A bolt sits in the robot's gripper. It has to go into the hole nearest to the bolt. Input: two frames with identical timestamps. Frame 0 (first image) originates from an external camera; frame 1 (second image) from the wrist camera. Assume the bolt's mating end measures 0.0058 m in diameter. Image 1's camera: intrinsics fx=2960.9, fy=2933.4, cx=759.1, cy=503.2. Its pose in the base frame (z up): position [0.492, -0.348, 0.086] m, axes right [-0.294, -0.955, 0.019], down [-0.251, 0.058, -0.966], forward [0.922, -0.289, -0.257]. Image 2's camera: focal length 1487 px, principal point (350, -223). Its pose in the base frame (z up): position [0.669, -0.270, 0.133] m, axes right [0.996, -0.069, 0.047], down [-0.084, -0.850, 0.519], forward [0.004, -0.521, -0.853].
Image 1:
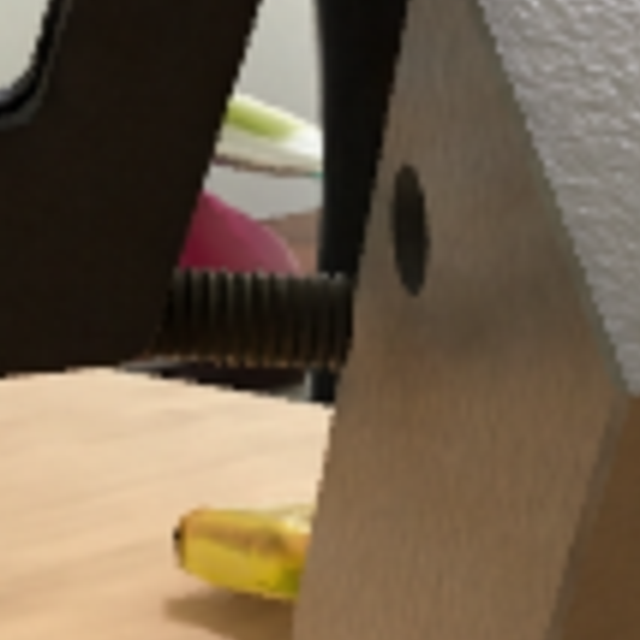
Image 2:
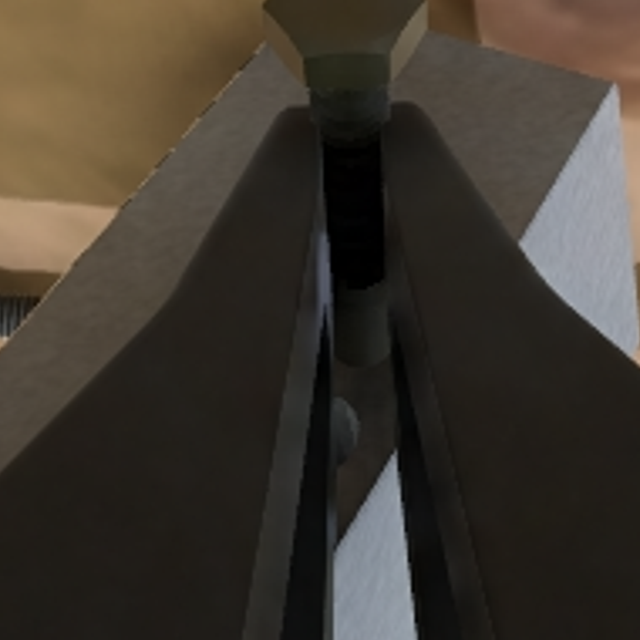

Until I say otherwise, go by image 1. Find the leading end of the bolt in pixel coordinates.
(346, 323)

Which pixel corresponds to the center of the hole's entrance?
(409, 229)

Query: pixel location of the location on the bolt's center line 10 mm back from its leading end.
(178, 314)

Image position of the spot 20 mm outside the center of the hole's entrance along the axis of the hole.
(63, 245)

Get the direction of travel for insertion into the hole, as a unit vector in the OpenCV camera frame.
[0.92, -0.08, 0.37]

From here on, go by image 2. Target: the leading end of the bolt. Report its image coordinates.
(361, 339)

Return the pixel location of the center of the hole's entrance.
(311, 434)

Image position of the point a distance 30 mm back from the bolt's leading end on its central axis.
(349, 103)

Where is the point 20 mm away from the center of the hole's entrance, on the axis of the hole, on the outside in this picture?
(265, 272)

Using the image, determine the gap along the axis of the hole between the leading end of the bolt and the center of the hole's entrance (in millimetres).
2.6 mm

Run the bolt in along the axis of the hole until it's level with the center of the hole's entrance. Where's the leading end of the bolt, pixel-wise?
(366, 358)

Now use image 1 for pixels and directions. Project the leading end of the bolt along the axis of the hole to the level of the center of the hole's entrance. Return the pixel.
(388, 321)

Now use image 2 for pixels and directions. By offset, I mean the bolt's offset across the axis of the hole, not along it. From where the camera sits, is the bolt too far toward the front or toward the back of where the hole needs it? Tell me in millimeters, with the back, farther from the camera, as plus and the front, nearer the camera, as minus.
+5.5 mm

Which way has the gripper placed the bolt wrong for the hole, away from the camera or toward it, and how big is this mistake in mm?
Away from the camera, 5.5 mm.

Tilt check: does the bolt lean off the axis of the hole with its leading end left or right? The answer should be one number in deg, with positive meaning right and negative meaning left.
-6

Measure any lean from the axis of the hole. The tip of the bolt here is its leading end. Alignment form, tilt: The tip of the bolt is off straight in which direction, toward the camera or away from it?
The tip is off straight by 7° away from the camera.

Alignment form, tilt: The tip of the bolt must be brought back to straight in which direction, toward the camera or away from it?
The tip must be brought back 7° toward the camera.
